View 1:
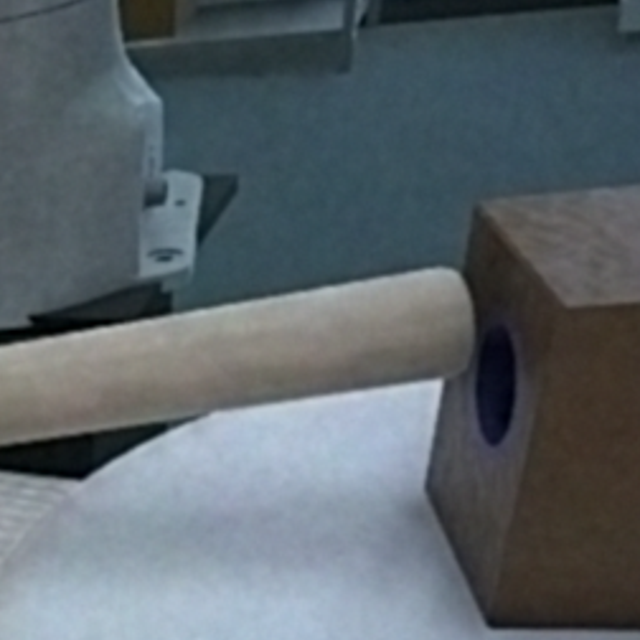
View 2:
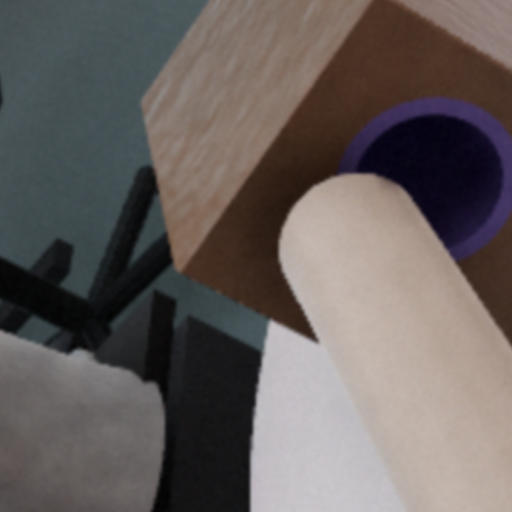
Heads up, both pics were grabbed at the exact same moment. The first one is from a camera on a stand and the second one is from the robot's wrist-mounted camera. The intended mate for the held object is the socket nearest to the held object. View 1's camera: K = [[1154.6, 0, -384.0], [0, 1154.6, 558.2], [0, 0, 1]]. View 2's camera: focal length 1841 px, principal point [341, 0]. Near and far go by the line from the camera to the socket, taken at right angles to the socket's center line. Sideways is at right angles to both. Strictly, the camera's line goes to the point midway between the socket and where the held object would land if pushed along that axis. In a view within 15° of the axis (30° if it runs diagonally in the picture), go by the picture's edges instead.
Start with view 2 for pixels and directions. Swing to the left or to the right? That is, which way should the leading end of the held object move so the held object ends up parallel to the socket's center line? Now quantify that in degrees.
Right, 5 degrees
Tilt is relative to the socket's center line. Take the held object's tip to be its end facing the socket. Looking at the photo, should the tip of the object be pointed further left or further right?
It should be pointed further right.
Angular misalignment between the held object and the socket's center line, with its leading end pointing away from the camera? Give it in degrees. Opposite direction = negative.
-4
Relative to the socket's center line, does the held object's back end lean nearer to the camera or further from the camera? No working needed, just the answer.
Further
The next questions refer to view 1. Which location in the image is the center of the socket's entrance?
[494, 385]
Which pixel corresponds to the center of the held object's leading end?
[461, 320]
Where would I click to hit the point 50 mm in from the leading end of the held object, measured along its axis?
[85, 381]
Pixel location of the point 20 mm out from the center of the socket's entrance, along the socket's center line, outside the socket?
[328, 394]
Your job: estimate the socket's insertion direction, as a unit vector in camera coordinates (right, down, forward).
[0.93, -0.01, -0.37]
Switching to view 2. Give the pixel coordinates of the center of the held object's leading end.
[344, 230]
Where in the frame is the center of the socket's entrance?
[428, 185]
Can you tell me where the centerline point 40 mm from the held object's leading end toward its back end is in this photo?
[473, 450]
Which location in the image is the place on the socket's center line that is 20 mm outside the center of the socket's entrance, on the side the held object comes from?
[473, 274]
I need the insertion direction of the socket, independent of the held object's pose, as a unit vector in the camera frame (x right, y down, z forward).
[-0.18, -0.36, 0.92]
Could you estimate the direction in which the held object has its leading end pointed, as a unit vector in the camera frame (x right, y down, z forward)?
[-0.29, -0.38, 0.88]
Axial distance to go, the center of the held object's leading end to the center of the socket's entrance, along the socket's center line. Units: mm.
3 mm
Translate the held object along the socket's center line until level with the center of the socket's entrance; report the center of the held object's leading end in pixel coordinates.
[339, 217]
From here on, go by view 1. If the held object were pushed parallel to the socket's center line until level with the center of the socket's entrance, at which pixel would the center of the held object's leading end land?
[486, 318]
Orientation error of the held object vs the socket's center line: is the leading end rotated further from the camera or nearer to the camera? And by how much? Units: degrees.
Nearer, 1 degree
